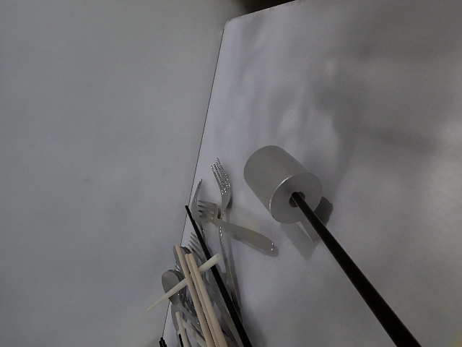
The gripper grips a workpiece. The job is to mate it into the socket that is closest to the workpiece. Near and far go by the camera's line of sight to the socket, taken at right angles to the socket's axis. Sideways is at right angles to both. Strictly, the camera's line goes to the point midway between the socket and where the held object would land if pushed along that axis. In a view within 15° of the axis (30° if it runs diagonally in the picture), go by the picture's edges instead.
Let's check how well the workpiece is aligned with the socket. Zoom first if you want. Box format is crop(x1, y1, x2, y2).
crop(230, 150, 330, 250)
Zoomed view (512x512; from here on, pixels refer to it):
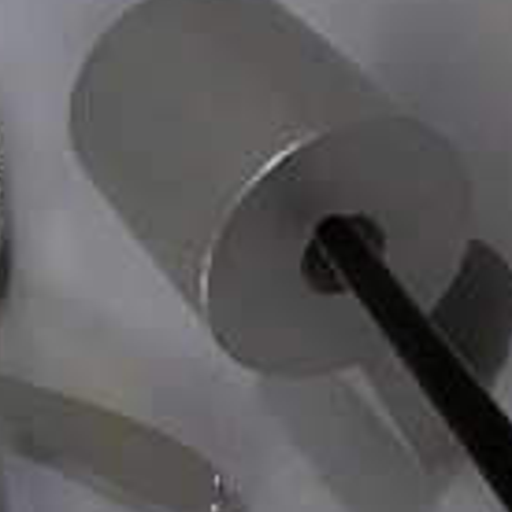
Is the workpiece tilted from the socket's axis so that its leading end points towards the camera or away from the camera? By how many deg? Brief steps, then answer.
If it were straight, the workpiece would be seen about 45° from end-on
It's seen about 38° from end-on
Its tail end leans 45 - 38 = 7° towards the camera, so its leading end points away from the camera
=> away, 7°
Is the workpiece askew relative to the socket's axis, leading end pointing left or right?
right
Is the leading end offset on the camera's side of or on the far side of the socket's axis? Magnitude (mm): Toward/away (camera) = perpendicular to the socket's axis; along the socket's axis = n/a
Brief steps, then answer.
Leading end at (330, 228), socket at (343, 254)
Gap along the axis ≈ 2.7 mm
Pushed straight in, it lands at (318, 216)
Its miss has a component of 44.8 px towards the camera
Scale that way ≈ 6.3 px/mm
Offset = 44.8 / 6.3 = 7.1 mm
=> camera's side, 7.1 mm
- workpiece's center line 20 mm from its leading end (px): (404, 326)
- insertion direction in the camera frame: [-0.33, -0.45, 0.83]
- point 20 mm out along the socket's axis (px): (440, 353)
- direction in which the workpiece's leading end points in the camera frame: [-0.19, -0.43, 0.88]
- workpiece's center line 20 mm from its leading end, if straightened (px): (430, 328)
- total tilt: 9°
